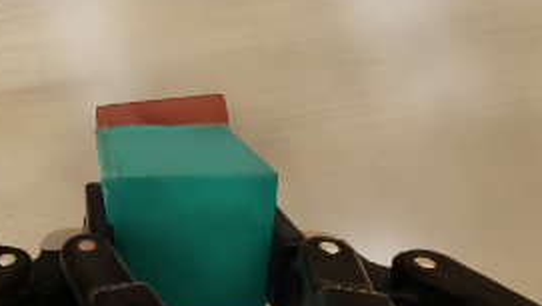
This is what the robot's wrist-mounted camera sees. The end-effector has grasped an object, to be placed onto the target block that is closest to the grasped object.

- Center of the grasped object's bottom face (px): (159, 185)
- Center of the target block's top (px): (165, 163)
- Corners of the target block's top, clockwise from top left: (94, 105), (225, 91), (239, 224), (106, 233)
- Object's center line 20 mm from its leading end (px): (170, 209)
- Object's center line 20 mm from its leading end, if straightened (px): (163, 192)
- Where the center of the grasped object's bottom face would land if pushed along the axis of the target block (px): (157, 180)

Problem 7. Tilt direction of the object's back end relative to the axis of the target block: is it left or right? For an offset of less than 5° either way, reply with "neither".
Right

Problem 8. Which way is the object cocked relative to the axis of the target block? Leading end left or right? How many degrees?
6.3° left

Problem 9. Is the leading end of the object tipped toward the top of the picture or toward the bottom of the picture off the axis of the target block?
Up

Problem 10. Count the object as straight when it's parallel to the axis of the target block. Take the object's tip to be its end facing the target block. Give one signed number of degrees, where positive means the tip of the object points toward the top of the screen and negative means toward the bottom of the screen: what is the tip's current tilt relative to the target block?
15.9

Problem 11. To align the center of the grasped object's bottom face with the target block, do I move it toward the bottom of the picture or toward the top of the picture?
Up

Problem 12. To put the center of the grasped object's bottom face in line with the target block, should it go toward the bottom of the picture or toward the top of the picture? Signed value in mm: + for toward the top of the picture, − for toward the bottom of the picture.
6.5

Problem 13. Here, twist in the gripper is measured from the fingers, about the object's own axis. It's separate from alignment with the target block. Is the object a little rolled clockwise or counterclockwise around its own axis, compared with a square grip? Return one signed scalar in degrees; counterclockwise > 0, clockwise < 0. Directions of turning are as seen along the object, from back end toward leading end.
2.0

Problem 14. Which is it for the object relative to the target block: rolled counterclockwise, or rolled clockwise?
Clockwise

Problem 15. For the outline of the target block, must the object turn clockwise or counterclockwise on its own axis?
Counterclockwise
